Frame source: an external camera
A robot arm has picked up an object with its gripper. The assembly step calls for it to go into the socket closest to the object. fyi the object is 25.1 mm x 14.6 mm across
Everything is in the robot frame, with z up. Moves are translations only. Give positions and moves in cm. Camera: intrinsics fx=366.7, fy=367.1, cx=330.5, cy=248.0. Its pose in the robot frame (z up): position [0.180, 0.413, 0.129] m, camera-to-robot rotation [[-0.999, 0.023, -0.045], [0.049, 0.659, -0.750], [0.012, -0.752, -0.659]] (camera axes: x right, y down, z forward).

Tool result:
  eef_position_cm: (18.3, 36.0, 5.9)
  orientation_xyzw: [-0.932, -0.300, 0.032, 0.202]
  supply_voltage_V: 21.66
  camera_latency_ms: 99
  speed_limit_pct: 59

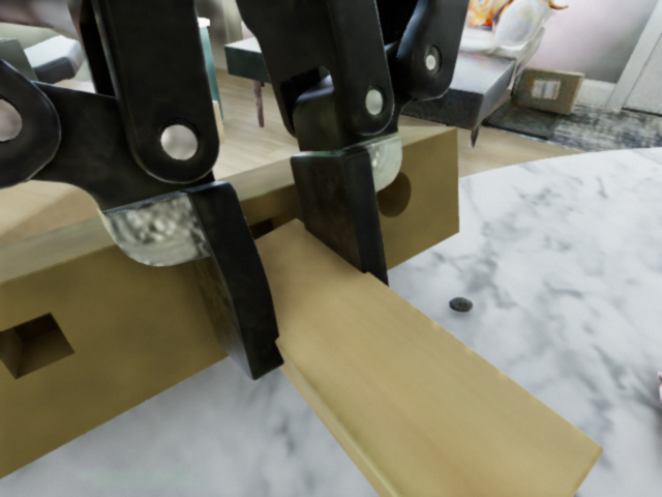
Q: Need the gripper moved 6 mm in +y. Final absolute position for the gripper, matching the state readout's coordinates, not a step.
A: (18.3, 36.6, 5.9)
